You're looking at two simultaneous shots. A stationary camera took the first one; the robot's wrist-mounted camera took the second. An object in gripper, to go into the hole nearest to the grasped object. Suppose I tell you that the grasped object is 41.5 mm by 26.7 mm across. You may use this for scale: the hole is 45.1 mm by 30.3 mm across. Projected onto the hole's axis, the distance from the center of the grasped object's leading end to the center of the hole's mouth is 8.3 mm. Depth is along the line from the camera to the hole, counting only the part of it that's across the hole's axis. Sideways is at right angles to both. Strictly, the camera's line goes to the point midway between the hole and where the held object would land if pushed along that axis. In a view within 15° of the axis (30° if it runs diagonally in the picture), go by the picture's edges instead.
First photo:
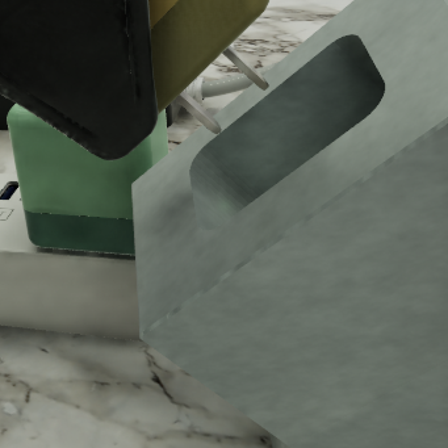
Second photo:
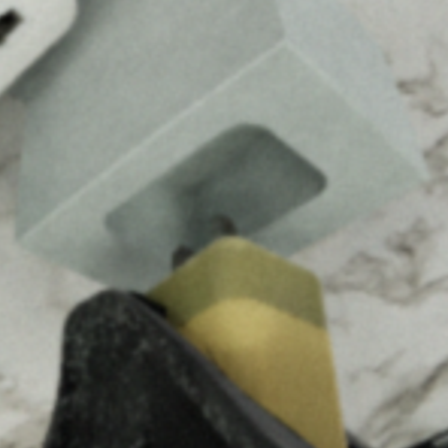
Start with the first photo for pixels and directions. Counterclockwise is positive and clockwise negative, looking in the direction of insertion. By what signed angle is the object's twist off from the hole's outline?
+7°
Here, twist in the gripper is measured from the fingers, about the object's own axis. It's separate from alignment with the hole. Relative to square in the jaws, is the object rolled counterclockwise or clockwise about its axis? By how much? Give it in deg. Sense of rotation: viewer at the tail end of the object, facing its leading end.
Counterclockwise, 8°
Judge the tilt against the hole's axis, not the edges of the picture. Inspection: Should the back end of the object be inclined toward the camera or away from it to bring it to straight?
The back end should be inclined 2° toward the camera.
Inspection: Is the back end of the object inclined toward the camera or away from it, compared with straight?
The back end is inclined 2° away from the camera.
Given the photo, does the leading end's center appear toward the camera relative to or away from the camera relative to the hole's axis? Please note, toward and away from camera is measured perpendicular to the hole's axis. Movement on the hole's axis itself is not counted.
Away
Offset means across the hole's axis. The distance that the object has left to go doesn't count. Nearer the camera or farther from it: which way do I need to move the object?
Nearer the camera.
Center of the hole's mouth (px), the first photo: [276, 132]
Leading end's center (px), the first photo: [241, 107]
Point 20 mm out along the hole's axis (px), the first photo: [211, 71]
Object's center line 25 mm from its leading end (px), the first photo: [154, 29]
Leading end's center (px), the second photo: [203, 234]
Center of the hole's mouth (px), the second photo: [213, 203]
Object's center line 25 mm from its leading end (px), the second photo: [210, 339]
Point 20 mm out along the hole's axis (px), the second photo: [222, 281]
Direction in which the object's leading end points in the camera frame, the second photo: [-0.05, -0.85, 0.52]
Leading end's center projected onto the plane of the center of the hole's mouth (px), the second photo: [200, 203]
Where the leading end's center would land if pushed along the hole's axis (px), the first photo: [267, 132]
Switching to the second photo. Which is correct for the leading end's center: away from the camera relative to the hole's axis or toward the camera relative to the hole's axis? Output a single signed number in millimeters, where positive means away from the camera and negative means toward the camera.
-1
